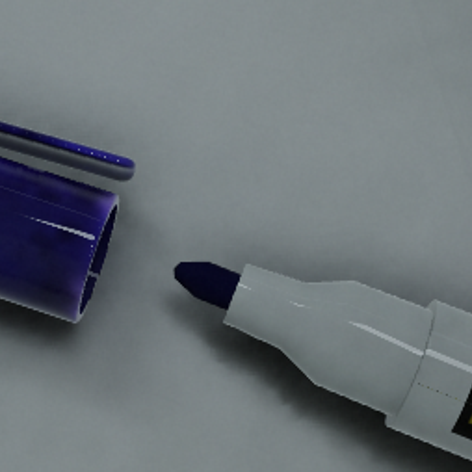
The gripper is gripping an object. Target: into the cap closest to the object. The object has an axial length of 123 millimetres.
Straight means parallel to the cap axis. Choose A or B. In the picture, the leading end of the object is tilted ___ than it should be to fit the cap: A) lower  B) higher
B

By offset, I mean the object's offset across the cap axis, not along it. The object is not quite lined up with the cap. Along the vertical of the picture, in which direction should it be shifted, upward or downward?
Downward
